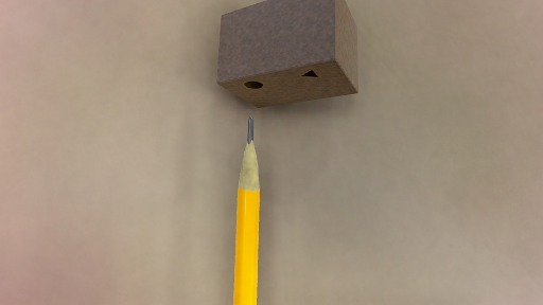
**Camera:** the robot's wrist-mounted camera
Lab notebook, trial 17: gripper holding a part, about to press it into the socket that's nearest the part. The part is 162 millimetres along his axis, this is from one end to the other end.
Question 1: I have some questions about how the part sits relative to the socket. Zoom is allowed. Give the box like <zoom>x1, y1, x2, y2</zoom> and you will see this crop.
<zoom>160, 30, 350, 220</zoom>
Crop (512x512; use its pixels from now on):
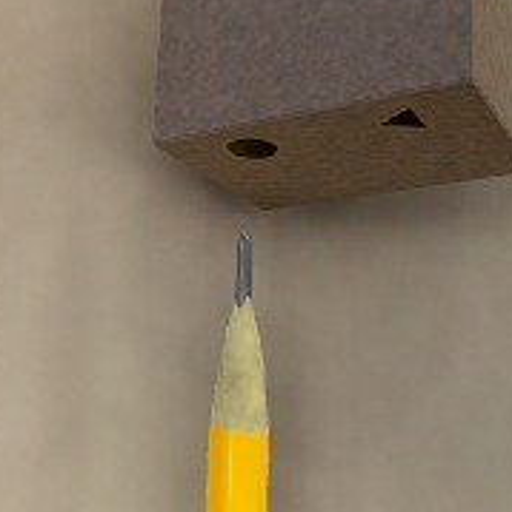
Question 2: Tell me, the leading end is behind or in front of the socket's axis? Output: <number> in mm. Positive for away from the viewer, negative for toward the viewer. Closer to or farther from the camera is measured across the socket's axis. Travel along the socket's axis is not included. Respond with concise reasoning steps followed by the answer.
Leading end at (245, 233), socket at (252, 148)
Gap along the axis ≈ 15.1 mm
Pushed straight in, it lands at (250, 126)
Its miss has a component of 22.4 px toward the viewer
Scale that way ≈ 2.91 px/mm
Offset = 22.4 / 2.91 = 7.7 mm
Final answer: -7.7
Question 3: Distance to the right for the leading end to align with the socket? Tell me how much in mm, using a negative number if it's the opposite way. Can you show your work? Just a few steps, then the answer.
Leading end at (245, 233), socket at (252, 148)
Gap along the axis ≈ 15.1 mm
Pushed straight in, it lands at (250, 126)
Its miss has a component of 2.8 px to the left
Scale that way ≈ 7.19 px/mm
Offset = 2.8 / 7.19 = 0.4 mm
Final answer: 0.4
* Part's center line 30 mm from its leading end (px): (238, 462)
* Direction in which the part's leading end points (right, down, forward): [0.02, -0.98, 0.18]
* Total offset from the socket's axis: 7.7 mm
